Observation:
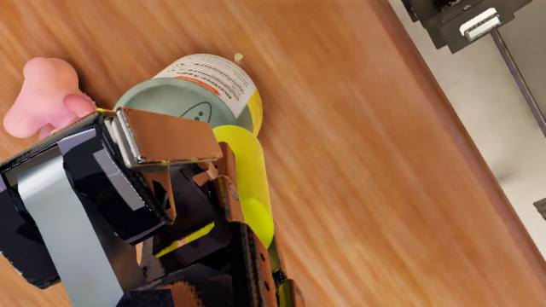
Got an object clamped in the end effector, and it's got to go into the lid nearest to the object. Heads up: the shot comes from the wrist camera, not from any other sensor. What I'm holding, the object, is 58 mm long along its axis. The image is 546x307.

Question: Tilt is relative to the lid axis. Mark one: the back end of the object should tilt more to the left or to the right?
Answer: left
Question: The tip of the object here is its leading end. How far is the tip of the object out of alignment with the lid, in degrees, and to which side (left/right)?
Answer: 13.6 degrees, left
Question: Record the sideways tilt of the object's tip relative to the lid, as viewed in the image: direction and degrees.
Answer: Left, 13.6°
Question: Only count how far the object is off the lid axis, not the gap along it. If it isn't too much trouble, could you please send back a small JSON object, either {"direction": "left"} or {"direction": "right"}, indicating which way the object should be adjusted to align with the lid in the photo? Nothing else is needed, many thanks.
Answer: {"direction": "left"}
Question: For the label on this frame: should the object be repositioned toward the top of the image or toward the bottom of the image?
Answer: Bottom
